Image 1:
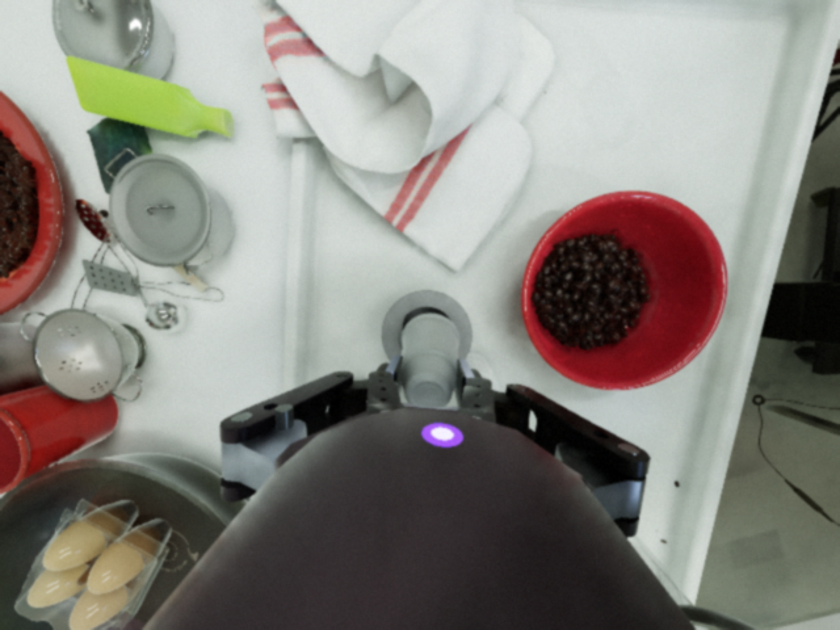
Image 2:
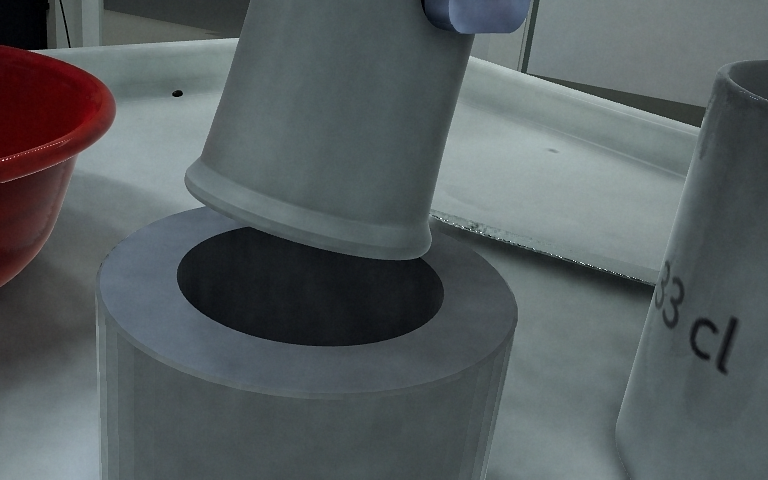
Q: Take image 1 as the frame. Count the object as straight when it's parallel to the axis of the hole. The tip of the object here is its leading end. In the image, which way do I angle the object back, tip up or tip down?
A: Tip down
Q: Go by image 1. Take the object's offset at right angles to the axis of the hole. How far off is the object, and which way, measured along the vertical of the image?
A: 0.9 mm toward the bottom
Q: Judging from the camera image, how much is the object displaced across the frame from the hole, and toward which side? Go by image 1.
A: 3.4 mm toward the right
